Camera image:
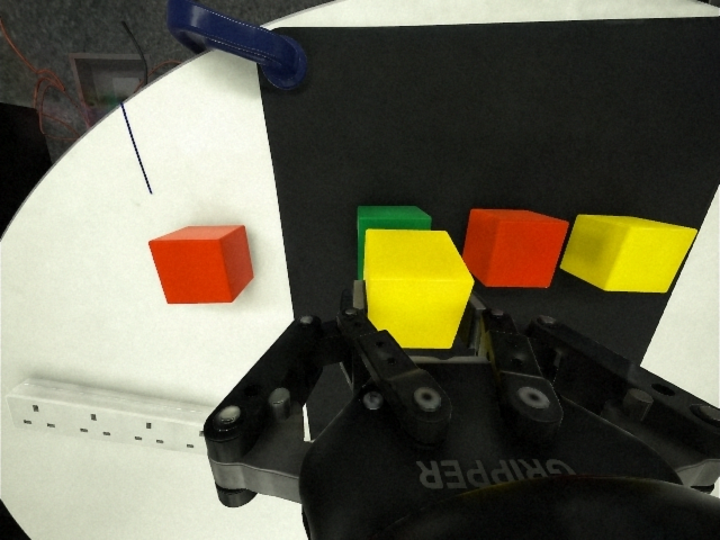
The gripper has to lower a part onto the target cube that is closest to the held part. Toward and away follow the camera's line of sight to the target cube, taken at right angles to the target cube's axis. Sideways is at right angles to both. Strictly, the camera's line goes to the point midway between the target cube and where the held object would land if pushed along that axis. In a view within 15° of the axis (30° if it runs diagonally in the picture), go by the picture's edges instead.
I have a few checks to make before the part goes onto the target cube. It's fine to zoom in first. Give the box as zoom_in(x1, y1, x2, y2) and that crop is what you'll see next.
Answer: zoom_in(330, 180, 480, 330)
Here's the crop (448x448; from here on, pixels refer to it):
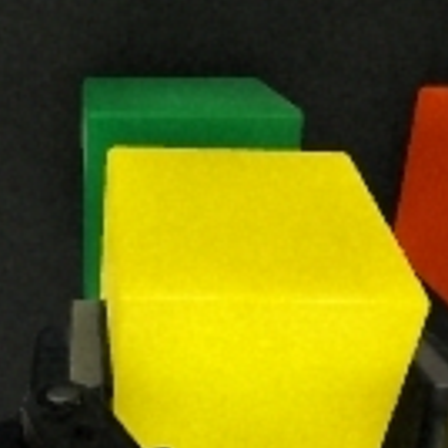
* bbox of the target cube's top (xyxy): [85, 109, 306, 314]
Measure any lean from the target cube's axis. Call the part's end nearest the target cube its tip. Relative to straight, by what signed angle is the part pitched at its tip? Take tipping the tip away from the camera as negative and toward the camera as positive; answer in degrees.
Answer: +13°
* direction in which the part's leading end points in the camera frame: [-0.01, -0.59, 0.81]
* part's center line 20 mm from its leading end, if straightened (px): (230, 282)
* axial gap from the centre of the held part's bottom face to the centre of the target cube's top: 13.6 mm
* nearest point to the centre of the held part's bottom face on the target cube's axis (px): (199, 236)
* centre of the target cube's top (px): (190, 216)
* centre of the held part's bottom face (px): (214, 247)
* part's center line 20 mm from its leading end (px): (227, 304)
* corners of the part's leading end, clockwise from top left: (107, 143), (349, 148), (304, 335), (98, 332)
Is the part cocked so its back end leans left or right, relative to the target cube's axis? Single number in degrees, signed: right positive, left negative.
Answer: -7
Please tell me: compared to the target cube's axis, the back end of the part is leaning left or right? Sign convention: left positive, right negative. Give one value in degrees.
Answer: 7
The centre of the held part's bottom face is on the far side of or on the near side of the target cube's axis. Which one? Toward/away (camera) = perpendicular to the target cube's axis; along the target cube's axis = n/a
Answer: far side
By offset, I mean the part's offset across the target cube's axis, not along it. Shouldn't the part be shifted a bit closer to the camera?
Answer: Yes
